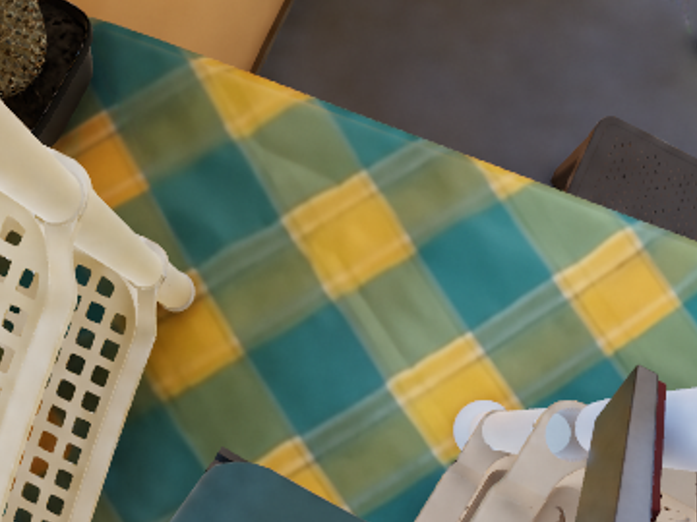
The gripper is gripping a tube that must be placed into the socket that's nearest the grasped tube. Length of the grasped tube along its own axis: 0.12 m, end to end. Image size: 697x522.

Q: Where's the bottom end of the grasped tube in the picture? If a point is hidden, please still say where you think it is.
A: [601, 428]

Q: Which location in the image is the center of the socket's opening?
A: [572, 434]

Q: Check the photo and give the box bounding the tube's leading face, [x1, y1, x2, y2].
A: [574, 401, 627, 454]

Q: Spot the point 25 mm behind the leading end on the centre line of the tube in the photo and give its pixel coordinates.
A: [628, 428]

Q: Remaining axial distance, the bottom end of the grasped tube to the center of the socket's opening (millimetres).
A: Hard to tell from nearly end-on: about 0 to 21 mm. A side view would settle it.

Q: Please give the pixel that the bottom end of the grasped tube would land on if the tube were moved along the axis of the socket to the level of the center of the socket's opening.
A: [588, 427]

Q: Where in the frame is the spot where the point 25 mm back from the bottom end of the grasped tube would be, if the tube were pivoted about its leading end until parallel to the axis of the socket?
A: [627, 428]

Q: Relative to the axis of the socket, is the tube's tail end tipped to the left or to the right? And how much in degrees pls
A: 0 degrees

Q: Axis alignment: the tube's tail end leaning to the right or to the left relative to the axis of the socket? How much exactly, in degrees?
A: 0 degrees

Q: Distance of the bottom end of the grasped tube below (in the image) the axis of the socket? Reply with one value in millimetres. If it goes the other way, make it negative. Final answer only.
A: -2

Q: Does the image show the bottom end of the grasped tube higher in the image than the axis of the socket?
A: Yes

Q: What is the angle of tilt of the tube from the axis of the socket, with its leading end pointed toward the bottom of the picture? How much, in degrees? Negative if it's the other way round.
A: 0
